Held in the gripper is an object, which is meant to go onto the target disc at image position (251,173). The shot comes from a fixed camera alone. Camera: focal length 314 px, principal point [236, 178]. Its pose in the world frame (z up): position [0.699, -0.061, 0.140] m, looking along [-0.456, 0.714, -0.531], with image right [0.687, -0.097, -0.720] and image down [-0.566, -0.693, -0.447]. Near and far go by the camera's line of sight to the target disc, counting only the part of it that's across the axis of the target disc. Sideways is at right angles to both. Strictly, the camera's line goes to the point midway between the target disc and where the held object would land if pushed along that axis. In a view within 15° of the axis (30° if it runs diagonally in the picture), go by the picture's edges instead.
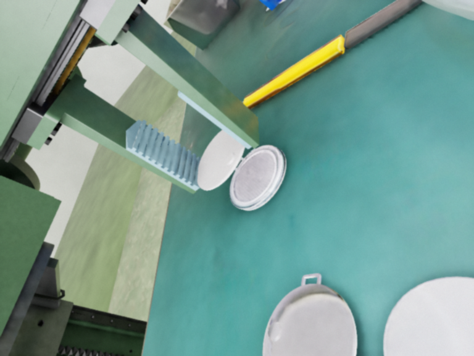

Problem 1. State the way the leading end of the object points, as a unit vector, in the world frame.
[0.02, -0.01, -1.00]

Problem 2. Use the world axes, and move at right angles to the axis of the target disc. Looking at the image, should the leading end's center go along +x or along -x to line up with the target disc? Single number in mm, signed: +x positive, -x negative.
1.6

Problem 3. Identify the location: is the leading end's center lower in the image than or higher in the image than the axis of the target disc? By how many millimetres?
Higher, 0.5 mm

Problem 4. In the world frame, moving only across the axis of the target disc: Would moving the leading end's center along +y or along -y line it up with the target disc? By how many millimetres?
-y, 3.8 mm

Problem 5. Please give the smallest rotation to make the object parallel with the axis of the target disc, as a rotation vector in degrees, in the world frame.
[0, 1, 0]

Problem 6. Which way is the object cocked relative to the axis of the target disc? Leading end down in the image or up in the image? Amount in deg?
Up, 1 deg

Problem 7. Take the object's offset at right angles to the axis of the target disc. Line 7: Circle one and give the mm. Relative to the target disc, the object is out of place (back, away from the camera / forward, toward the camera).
Back, away from the camera, 4.1 mm

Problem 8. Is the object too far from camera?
Yes
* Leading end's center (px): [222, 153]
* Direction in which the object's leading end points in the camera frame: [0.74, 0.44, 0.51]
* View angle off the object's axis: 64 deg
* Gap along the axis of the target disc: 21.7 mm
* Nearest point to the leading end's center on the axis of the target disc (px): [224, 156]
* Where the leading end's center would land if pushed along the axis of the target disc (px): [249, 171]
